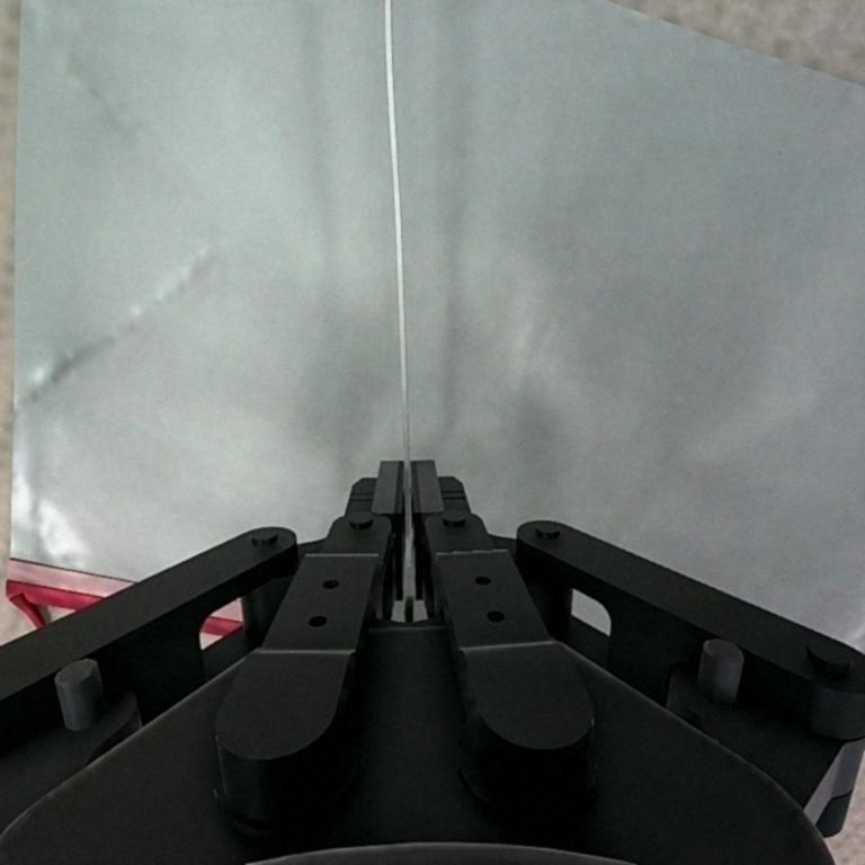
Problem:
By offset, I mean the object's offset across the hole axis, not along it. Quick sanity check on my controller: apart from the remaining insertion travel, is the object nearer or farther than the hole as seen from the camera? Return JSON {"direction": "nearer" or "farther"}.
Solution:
{"direction": "nearer"}

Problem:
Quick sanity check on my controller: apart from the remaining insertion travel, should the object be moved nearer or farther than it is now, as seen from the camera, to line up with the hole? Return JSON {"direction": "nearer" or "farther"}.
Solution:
{"direction": "farther"}

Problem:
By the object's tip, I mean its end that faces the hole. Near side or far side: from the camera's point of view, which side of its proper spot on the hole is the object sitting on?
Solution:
Near side
